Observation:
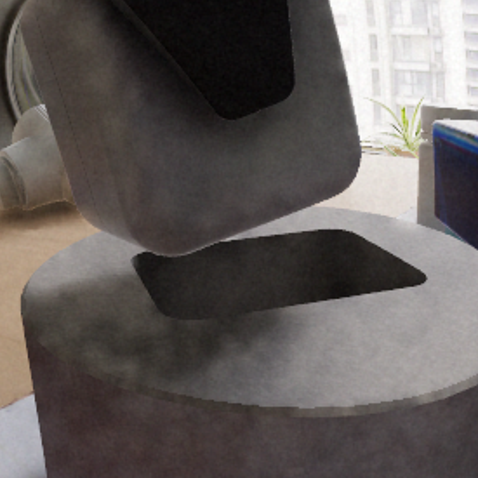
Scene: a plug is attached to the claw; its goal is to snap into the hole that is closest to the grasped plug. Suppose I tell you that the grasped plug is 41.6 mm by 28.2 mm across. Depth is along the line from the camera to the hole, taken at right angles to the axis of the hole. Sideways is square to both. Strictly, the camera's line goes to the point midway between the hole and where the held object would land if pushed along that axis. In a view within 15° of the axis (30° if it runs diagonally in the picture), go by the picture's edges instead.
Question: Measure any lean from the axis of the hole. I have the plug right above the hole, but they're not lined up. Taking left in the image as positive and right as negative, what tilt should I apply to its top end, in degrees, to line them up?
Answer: -9°

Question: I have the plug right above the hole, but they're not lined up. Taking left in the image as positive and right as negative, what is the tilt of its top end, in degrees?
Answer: 9°

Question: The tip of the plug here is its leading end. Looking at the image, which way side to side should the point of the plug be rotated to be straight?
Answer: Left

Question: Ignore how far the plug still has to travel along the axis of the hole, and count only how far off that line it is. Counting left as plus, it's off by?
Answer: 7.7 mm

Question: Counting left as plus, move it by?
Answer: -7.7 mm
